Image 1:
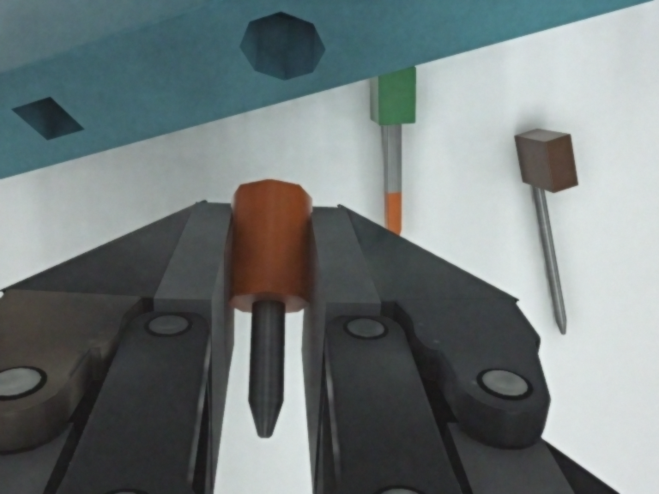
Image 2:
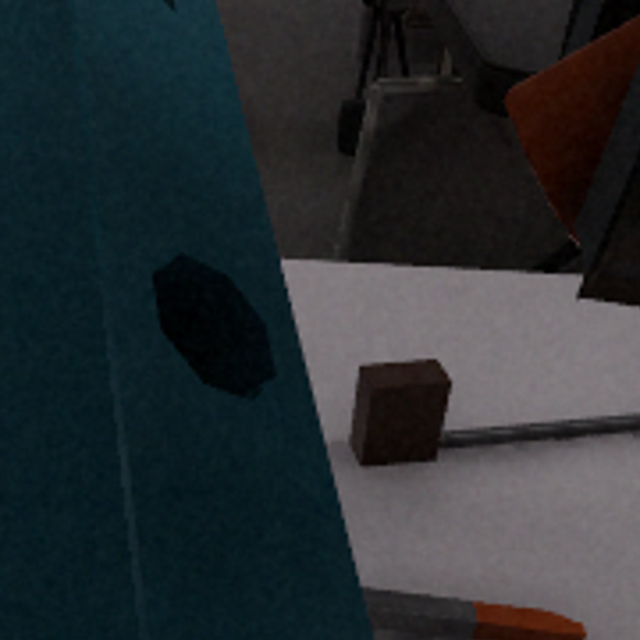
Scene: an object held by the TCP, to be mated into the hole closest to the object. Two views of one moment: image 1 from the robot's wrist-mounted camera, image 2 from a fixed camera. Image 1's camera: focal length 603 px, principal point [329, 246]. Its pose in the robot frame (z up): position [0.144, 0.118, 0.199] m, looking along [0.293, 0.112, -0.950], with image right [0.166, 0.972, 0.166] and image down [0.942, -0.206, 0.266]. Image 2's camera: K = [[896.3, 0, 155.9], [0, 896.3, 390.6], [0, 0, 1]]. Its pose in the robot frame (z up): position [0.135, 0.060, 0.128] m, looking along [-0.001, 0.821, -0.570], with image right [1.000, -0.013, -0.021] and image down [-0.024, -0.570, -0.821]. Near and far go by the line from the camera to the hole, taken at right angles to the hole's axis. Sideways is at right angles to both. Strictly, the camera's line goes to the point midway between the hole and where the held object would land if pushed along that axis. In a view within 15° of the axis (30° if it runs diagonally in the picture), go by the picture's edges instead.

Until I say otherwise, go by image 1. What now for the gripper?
Swing the object's rear end 2.5° left and 9.9° toward the camera, pivoting on its leading end. Move the object 5.3 mm toward the camera. Then slide it straight in.

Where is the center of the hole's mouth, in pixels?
[282, 48]

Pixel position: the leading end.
[271, 196]

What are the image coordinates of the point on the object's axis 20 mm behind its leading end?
[268, 318]

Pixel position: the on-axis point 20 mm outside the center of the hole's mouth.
[275, 133]

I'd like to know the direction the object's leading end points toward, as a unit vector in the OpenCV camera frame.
[-0.01, -0.93, 0.36]

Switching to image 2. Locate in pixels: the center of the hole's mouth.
[216, 325]

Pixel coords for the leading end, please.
[542, 169]

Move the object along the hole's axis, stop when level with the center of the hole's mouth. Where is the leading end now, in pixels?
[258, 362]

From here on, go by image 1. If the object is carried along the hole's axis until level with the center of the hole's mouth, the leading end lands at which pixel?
[281, 71]

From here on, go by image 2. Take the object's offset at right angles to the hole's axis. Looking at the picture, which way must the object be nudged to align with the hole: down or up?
Up

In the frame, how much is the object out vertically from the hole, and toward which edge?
4.9 mm, toward the bottom edge
